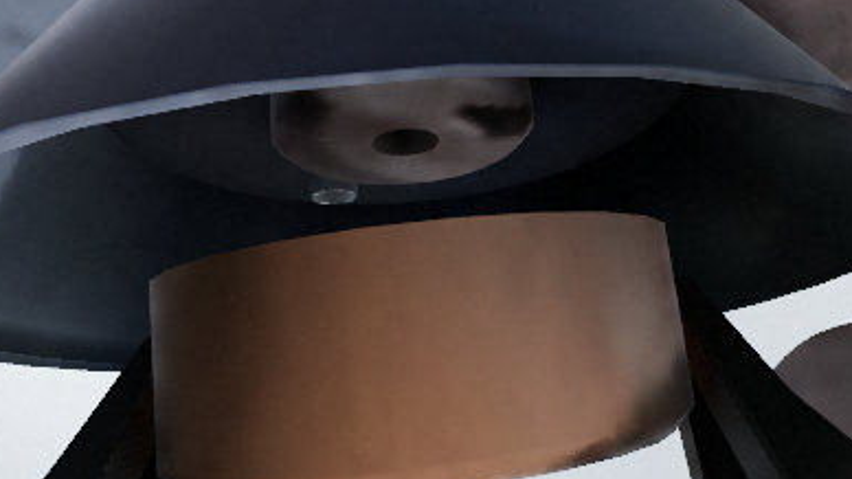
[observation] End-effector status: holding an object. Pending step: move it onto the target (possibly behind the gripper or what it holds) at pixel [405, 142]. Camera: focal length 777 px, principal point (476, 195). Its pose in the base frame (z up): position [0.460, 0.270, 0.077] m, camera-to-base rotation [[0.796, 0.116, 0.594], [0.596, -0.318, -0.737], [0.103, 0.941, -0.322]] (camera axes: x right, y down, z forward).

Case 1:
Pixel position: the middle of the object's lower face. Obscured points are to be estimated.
(415, 263)
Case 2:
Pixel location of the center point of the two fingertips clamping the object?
(424, 323)
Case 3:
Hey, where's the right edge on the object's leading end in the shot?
(654, 236)
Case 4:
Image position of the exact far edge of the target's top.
(409, 185)
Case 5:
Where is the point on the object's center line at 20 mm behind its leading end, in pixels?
(426, 372)
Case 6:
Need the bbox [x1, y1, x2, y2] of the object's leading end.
[149, 211, 664, 297]
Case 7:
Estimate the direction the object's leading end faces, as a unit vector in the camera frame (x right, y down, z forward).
[-0.12, -0.97, 0.19]
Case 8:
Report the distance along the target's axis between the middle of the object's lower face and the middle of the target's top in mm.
27.5 mm
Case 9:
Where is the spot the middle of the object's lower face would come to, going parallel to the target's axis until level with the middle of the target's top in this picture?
(404, 129)
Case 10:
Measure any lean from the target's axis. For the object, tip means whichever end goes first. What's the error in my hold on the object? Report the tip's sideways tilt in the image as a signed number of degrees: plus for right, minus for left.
-2°
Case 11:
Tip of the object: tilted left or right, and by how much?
Left by 2°
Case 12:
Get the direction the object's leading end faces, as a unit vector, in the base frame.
[-0.09, 0.09, -0.99]
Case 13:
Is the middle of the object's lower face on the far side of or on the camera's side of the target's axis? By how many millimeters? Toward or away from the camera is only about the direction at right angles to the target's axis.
6.8 mm to the camera's side
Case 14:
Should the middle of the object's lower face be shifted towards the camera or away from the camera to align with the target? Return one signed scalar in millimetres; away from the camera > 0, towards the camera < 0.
6.8
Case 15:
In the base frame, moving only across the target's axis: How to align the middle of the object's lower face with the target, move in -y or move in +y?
-y
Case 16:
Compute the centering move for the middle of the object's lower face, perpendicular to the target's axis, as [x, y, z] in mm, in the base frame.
[3.8, -5.6, 0.0]
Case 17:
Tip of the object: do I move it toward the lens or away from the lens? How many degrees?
Away from the lens, 8°
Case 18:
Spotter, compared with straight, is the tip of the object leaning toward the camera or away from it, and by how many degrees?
Toward the camera, 8°
